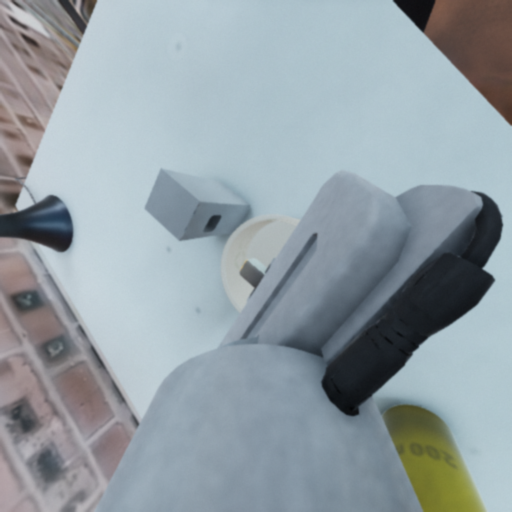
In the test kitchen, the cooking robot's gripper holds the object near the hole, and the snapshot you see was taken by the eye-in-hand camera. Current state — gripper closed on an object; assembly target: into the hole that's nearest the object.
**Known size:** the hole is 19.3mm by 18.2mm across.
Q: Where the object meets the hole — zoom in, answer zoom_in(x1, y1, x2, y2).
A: zoom_in(160, 170, 260, 270)
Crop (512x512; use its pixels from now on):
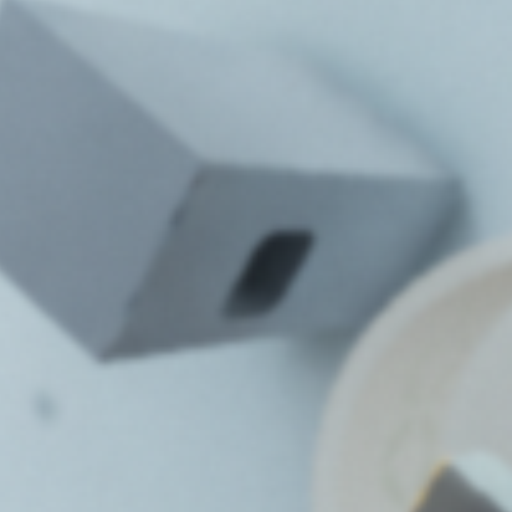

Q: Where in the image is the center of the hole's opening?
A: [269, 275]

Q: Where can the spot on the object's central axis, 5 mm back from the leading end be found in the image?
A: [459, 503]

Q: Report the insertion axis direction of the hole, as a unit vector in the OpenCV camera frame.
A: [-0.74, -0.64, 0.21]

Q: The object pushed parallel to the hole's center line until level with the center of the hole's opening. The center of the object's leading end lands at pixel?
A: [256, 325]

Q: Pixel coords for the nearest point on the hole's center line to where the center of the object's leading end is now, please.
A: [461, 441]

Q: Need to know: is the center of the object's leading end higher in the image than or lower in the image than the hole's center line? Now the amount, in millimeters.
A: Lower, 8.5 mm

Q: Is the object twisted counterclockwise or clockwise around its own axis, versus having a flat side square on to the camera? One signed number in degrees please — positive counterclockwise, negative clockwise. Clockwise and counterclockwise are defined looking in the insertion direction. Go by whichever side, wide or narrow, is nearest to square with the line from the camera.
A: 26

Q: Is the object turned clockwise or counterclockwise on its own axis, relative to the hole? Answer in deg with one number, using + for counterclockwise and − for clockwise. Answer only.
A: 0

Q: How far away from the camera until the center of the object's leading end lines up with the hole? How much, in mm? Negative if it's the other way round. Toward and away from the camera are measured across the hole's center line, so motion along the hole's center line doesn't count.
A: -9.9

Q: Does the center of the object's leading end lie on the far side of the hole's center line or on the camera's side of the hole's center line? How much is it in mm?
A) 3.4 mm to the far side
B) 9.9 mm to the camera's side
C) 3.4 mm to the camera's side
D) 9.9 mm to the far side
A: D

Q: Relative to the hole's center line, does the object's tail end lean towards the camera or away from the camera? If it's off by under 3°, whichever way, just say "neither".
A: Towards

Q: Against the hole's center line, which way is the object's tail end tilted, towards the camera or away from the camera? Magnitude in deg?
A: Towards, 8°
